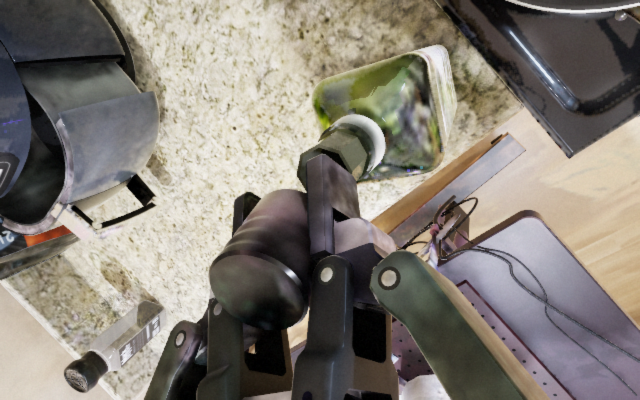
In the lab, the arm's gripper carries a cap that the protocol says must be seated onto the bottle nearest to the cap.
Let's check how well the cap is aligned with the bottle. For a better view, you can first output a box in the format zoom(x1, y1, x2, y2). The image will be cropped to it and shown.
zoom(190, 90, 410, 310)
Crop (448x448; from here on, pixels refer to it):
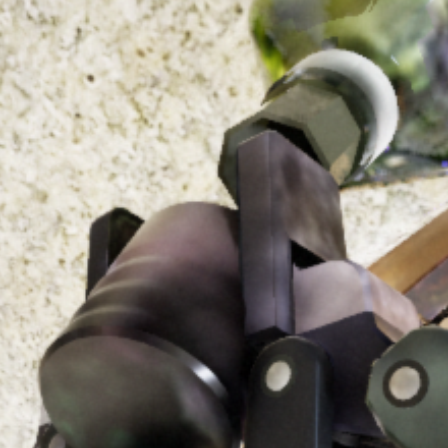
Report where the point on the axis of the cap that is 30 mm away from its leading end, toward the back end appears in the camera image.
x=146, y=396
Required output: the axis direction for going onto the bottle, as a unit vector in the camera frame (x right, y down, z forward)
[0.35, -0.37, 0.86]
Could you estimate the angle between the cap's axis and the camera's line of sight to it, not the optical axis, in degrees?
40°
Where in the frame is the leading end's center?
x=213, y=277
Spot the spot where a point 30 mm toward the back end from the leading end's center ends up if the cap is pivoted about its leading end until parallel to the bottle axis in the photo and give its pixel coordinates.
x=128, y=368
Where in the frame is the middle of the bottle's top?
x=272, y=169
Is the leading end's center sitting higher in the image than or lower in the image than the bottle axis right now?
lower
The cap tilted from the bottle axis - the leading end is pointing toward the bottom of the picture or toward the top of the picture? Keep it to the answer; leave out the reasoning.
up
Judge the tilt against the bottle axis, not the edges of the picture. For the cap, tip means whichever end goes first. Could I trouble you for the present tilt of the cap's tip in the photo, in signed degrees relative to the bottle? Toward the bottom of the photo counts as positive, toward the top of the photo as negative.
-8°
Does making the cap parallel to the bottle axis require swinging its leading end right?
yes
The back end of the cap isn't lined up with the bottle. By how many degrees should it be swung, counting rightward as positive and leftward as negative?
-5°
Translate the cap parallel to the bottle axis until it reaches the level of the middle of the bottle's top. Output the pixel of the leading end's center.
x=277, y=209
